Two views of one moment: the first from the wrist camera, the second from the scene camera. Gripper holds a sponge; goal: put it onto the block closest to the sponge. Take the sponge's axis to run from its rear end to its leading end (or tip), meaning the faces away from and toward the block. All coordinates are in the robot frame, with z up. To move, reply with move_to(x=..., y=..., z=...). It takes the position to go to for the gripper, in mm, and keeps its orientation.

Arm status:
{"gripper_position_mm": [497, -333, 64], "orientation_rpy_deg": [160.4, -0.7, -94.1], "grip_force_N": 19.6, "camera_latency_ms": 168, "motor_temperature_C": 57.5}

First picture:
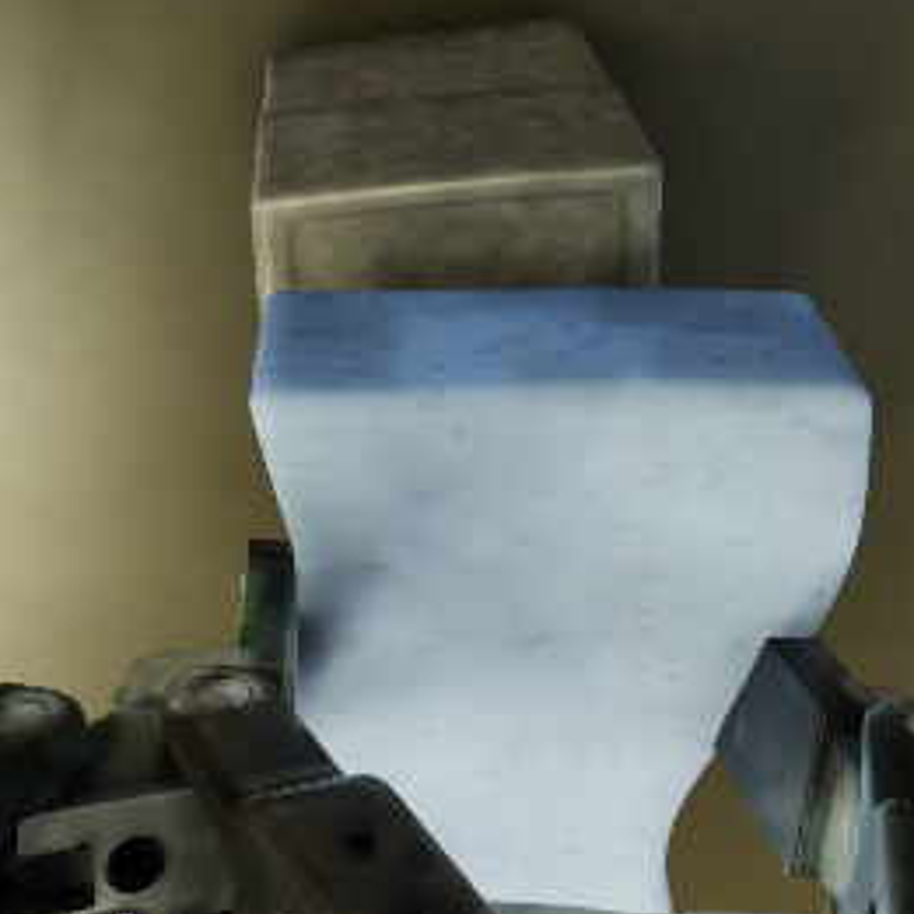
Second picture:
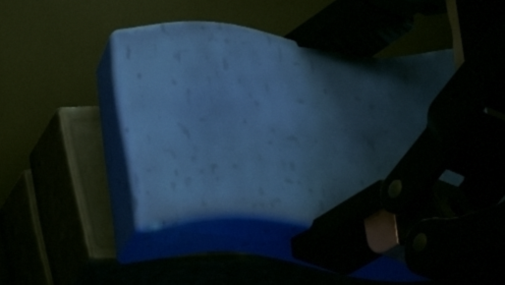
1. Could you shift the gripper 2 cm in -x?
move_to(x=477, y=-333, z=64)
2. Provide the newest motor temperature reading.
57.5 C
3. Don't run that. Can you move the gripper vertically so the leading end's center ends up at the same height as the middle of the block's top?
move_to(x=497, y=-333, z=57)
